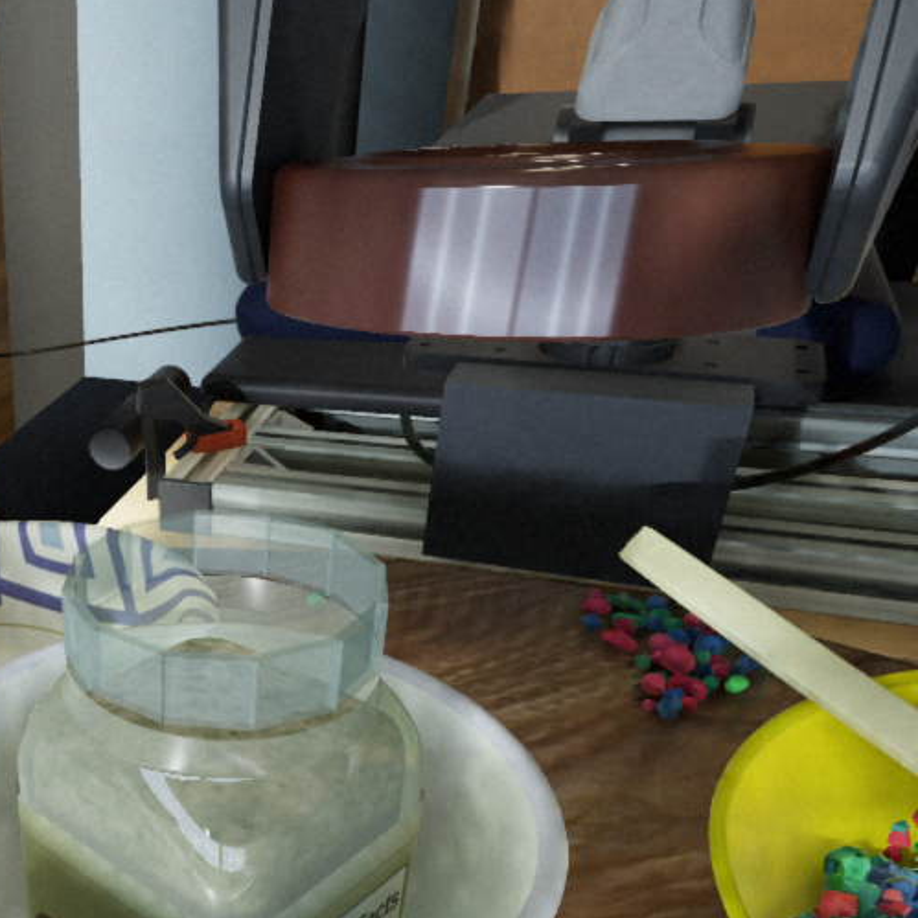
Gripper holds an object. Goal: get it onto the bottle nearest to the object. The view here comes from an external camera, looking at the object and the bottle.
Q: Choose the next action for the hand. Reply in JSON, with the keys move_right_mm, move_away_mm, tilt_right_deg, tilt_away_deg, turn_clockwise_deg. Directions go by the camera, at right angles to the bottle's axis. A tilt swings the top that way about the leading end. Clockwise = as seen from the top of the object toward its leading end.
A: {"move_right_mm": -26.6, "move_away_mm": 10.7, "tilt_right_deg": 0, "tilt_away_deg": -8, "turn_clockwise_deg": 0}
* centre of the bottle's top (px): (222, 576)
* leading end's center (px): (516, 300)
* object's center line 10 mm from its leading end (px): (533, 181)
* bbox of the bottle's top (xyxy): [63, 510, 388, 659]
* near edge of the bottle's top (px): (200, 660)
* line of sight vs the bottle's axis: 62°
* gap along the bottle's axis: 35.8 mm
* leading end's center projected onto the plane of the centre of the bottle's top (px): (461, 638)
